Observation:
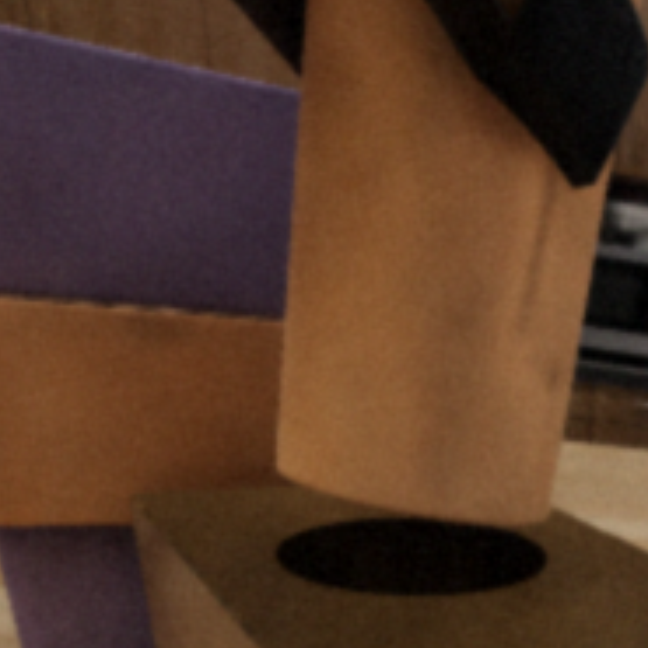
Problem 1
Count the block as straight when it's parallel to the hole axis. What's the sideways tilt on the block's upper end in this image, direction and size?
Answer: Right, 8°

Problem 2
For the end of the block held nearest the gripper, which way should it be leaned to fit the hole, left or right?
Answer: left

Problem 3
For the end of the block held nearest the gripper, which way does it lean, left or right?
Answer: right

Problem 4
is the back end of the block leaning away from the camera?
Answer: yes
